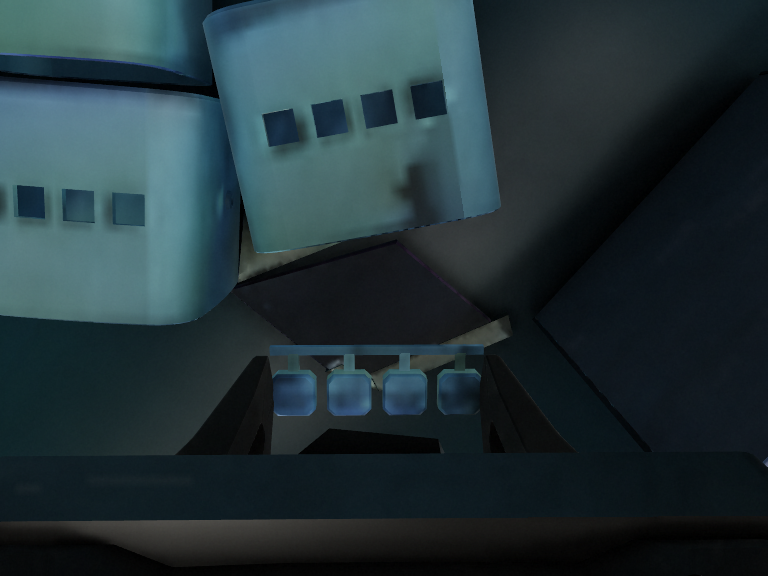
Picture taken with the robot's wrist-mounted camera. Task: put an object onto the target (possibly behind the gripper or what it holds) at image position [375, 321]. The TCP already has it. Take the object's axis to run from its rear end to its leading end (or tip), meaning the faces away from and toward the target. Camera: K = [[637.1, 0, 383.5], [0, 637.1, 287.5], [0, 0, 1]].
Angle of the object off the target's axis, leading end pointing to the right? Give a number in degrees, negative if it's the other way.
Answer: -1
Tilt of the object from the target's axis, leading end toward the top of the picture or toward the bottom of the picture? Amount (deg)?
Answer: Down, 2 degrees
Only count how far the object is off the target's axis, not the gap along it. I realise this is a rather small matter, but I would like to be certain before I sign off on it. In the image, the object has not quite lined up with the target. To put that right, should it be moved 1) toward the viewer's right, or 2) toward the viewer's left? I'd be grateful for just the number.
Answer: 2
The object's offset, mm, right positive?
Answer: 1 mm
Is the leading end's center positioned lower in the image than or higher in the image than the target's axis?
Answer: Higher
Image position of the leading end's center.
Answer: [376, 377]
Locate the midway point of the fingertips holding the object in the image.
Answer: [376, 372]
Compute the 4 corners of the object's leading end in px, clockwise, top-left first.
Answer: [270, 344], [482, 344], [480, 409], [272, 410]
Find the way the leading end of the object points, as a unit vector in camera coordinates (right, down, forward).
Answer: [-0.02, -0.19, 0.98]
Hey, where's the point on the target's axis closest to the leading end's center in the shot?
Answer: [371, 430]
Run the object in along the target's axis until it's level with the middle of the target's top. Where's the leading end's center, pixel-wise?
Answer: [378, 287]
